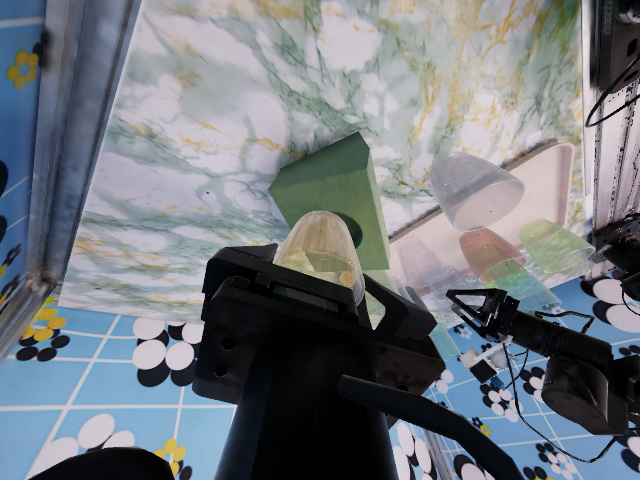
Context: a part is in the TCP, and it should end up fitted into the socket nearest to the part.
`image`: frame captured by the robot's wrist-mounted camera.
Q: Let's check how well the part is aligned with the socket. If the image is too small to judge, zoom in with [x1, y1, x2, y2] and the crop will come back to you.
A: [250, 150, 430, 330]
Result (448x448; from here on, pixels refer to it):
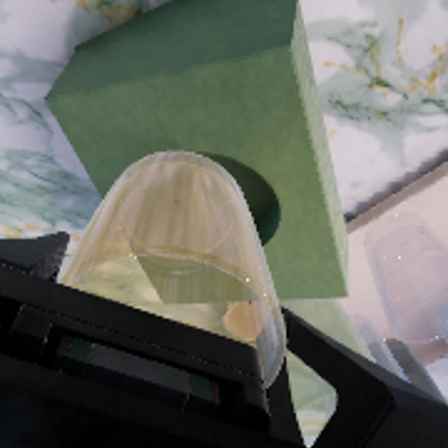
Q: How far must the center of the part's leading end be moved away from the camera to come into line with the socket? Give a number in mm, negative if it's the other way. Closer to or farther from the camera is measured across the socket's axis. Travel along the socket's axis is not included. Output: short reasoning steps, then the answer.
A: Leading end at x=177, y=207, socket at x=205, y=210
Gap along the axis ≈ 13.0 mm
Pushed straight in, it lands at x=183, y=187
Its miss has a component of 16.5 px toward the camera
Scale that way ≈ 1.61 px/mm
Offset = 16.5 / 1.61 = 10.2 mm
Answer: 10.2
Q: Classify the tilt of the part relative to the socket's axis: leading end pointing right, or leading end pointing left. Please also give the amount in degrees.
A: left, 6 degrees
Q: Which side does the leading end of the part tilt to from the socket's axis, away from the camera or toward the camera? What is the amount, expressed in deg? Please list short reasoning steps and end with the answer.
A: Leading end at x=177, y=207
50 mm back along its center line: x=169, y=286
If it were straight, that would be at x=148, y=304
The difference has a component of 19.1 px toward the camera
At about 1.63 px/mm, that's 19.1 / 1.63 = 11.7 mm
Its rear end leans asin(11.7 / 50) = 14° that way, so its leading end points away from the camera
Answer: away, 14 degrees
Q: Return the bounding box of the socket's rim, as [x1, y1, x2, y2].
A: [134, 152, 280, 258]
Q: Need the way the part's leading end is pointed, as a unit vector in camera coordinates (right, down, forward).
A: [0.06, -0.56, 0.82]
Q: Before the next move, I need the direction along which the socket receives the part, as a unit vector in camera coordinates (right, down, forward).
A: [0.21, -0.71, 0.67]
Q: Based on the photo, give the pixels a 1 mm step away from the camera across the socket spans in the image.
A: 1.6
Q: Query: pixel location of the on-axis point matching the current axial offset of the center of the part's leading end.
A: x=200, y=231
